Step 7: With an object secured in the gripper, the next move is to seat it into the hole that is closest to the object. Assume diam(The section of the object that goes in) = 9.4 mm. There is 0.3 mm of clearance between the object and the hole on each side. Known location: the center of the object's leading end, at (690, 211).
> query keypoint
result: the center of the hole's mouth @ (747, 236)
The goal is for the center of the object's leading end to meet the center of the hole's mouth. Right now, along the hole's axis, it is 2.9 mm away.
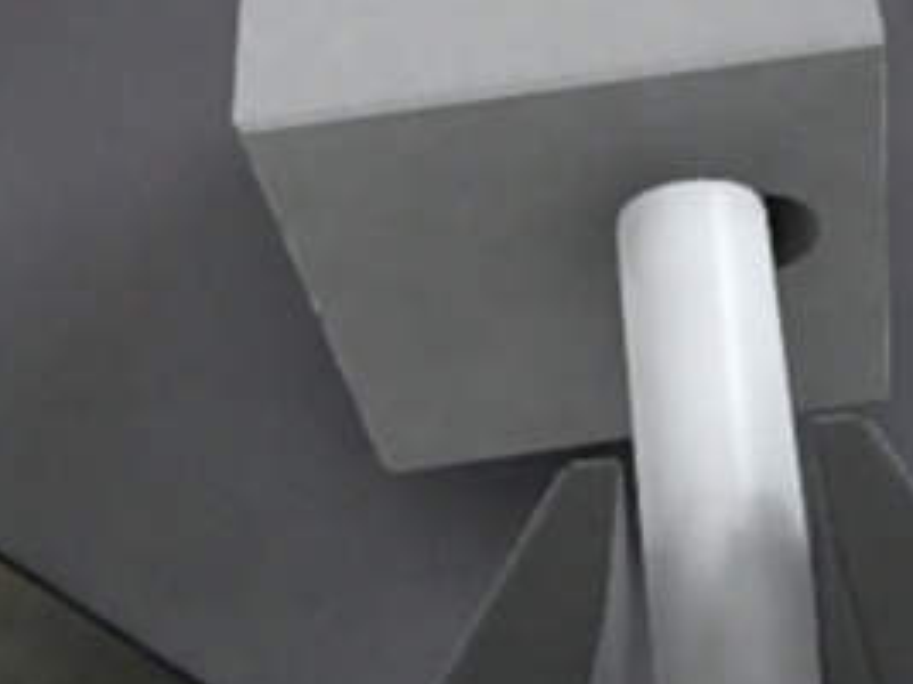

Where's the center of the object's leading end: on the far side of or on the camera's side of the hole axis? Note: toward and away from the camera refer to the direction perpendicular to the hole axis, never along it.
Camera's side
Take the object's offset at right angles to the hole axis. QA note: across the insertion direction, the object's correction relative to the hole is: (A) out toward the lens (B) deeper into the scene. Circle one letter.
B
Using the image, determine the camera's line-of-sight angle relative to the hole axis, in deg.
57.2°
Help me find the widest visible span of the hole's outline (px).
148 px
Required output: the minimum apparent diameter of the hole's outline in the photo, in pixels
81 px
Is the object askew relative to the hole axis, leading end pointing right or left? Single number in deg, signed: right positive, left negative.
+1.3
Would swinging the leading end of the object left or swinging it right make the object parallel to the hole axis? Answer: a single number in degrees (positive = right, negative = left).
-1.3
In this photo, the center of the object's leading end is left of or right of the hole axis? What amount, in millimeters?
Left, 4 mm
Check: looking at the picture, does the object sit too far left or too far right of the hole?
Too far left
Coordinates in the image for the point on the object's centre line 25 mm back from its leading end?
(732, 612)
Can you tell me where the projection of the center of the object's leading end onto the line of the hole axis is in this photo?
(753, 272)
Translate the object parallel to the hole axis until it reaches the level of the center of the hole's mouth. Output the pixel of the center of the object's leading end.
(685, 174)
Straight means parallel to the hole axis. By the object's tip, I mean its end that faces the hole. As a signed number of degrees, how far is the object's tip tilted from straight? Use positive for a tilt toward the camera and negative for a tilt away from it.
+9.5°
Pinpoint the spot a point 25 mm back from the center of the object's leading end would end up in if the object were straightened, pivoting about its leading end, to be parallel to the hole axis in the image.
(738, 587)
